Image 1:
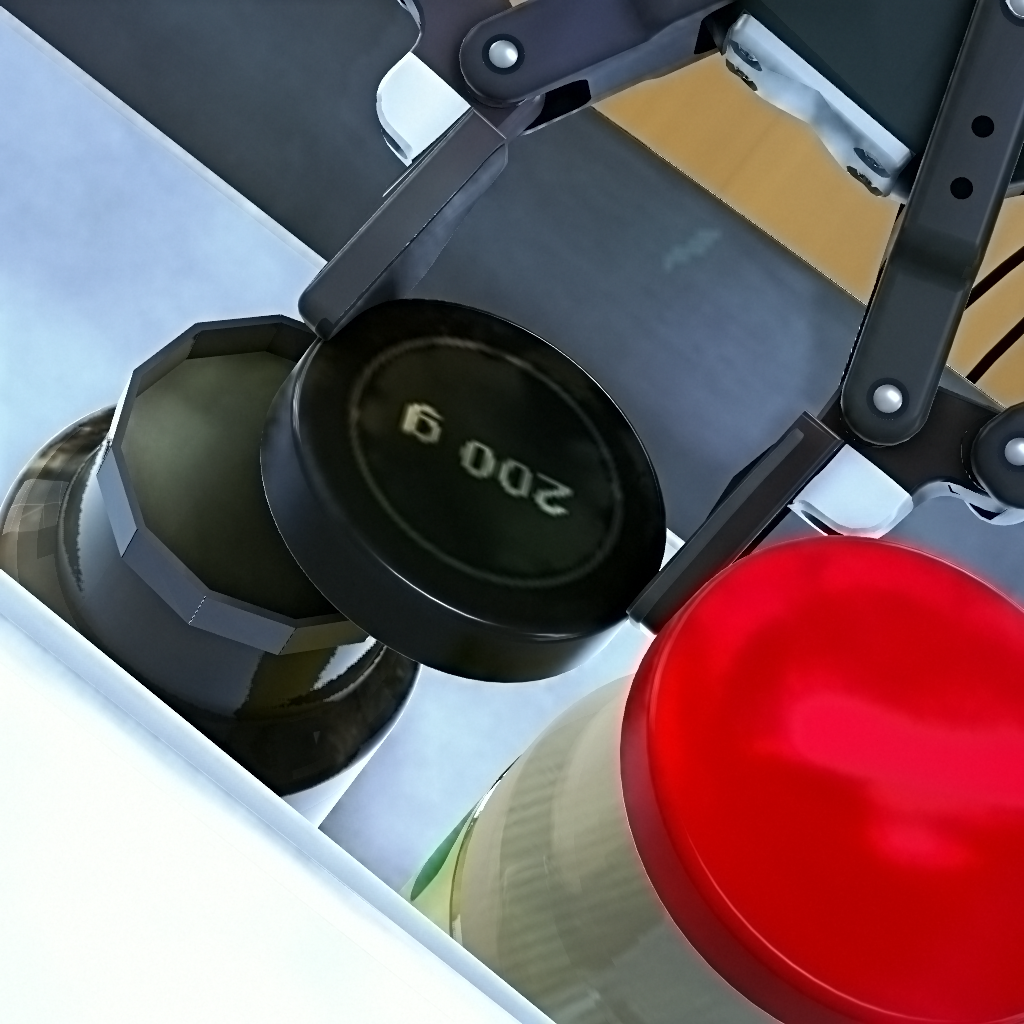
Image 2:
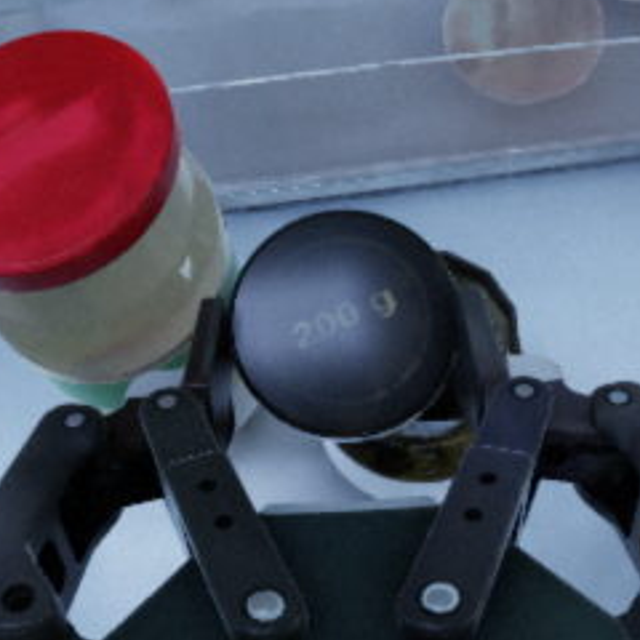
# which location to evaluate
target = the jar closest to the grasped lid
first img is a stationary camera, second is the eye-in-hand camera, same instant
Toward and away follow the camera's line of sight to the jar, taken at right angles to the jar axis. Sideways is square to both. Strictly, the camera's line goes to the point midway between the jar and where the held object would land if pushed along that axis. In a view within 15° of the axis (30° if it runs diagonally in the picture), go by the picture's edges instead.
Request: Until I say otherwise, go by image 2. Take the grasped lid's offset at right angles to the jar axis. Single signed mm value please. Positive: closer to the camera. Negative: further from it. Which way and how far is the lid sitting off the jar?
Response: 5.7
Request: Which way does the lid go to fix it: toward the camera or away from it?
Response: Away from the camera, 5.7 mm.
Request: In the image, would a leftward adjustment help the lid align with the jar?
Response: No
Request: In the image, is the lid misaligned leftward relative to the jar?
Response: Yes
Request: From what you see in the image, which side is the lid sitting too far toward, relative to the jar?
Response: The left
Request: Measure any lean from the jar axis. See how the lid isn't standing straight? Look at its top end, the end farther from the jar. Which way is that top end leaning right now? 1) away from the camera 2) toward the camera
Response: 2
